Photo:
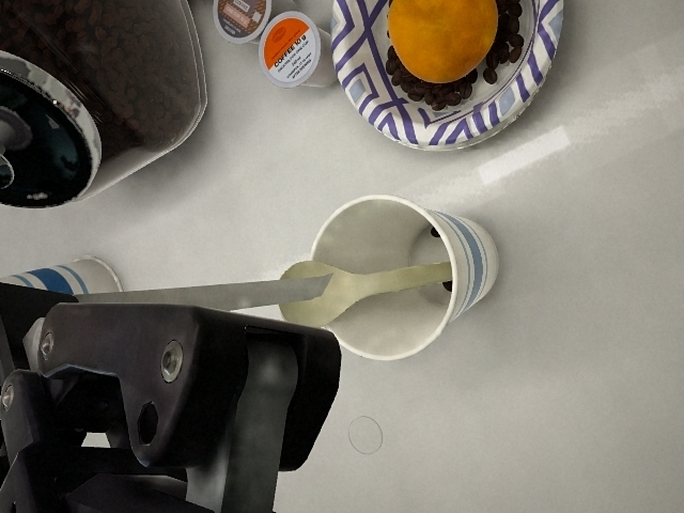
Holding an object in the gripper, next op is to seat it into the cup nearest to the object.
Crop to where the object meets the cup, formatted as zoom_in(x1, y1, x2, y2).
zoom_in(180, 110, 500, 430)
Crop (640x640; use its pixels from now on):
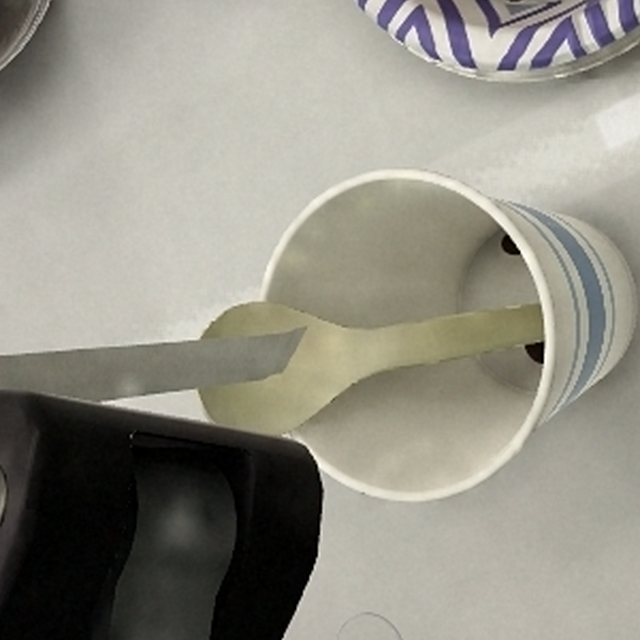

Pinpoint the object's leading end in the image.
[295, 350]

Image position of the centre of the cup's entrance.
[397, 336]

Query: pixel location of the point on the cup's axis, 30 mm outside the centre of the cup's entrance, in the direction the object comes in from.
[342, 347]

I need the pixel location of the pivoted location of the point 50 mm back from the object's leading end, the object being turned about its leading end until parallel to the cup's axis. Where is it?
[164, 375]

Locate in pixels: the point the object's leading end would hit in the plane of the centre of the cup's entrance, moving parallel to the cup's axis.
[423, 325]

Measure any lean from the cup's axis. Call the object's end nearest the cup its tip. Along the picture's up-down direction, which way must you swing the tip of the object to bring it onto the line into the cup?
Upward

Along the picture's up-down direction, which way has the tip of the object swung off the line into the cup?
Downward

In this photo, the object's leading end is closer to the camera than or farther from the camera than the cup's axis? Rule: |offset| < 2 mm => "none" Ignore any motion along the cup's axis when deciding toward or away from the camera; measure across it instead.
Closer

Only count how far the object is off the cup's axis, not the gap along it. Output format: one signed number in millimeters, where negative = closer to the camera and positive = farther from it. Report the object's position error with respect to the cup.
-8
